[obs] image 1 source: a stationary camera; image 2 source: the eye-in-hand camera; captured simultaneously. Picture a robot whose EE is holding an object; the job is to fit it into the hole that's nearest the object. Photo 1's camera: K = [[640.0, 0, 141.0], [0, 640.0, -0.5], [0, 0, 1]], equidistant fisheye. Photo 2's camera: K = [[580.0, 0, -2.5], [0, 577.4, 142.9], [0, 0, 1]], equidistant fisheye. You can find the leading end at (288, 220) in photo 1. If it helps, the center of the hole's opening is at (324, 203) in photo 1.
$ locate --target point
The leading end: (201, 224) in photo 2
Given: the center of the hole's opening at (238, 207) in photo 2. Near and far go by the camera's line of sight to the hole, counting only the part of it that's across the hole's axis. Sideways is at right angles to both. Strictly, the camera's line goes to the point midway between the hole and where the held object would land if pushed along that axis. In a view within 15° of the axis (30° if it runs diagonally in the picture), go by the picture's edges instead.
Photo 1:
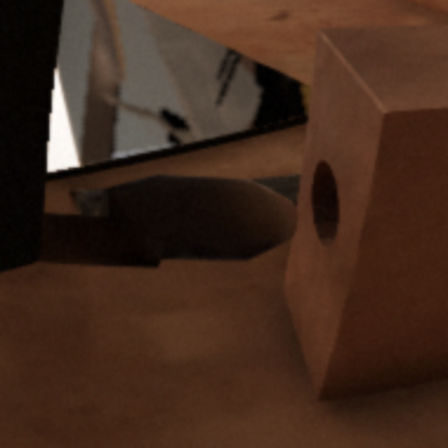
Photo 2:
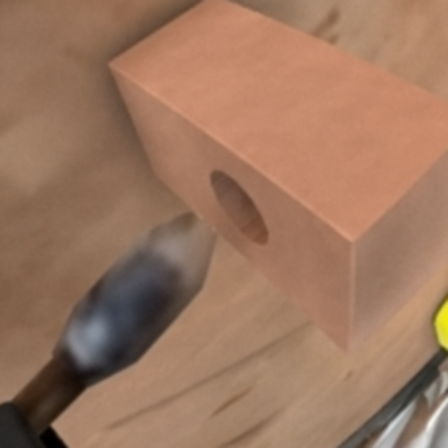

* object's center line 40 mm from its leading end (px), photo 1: (109, 216)
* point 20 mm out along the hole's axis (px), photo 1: (236, 210)
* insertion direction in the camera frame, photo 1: [1.00, -0.01, 0.03]
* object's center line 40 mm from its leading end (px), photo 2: (74, 366)
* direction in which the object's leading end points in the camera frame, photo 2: [0.69, -0.72, 0.12]
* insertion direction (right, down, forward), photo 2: [0.83, -0.55, 0.04]
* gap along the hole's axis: 0.81 cm
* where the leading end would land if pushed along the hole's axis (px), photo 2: (230, 203)
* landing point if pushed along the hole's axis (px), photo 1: (323, 217)
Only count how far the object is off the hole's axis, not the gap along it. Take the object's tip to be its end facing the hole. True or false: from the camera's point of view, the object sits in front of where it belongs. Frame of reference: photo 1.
False
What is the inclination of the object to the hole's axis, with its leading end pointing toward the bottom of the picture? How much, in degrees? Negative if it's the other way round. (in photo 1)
+4
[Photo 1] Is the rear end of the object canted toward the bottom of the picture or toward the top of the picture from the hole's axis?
up
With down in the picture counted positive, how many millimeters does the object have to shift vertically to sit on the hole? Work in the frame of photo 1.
-3.0 mm
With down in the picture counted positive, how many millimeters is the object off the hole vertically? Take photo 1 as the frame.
3.0 mm
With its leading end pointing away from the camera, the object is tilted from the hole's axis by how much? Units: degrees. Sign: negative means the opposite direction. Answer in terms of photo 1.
+13
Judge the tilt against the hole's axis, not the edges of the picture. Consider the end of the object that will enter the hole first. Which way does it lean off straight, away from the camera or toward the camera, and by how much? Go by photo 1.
Away from the camera, 13°
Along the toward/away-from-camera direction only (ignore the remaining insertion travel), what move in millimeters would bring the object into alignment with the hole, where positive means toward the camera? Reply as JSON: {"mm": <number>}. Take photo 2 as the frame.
{"mm": 2.6}
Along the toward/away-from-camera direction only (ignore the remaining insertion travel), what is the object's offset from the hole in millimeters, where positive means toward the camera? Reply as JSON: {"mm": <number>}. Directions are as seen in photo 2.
{"mm": -2.6}
